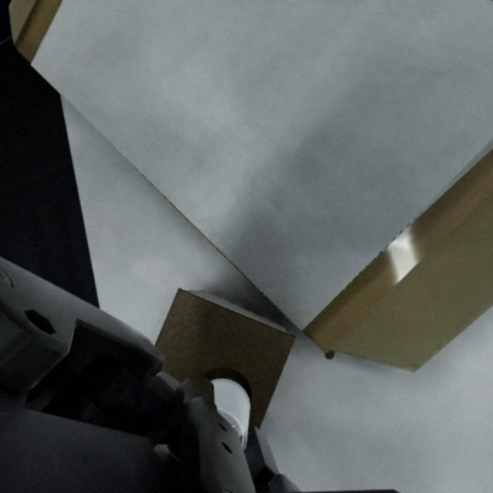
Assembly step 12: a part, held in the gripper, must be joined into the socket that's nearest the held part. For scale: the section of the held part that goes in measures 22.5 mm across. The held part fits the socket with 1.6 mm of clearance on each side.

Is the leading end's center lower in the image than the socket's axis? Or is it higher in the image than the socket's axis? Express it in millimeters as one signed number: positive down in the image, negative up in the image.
-0.3
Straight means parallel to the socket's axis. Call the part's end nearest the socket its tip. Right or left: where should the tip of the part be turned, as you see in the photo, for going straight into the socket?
left
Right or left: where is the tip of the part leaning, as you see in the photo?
right
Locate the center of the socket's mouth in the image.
[222, 396]
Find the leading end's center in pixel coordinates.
[223, 404]
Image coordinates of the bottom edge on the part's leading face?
[223, 430]
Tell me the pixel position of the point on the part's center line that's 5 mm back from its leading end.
[221, 409]
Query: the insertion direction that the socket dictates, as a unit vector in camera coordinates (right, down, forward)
[0.00, 0.08, 1.00]
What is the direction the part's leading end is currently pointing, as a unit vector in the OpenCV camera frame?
[0.12, -0.05, 0.99]
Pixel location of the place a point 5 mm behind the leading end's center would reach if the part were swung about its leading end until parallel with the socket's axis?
[223, 407]
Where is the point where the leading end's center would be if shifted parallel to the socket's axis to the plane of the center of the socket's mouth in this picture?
[223, 395]
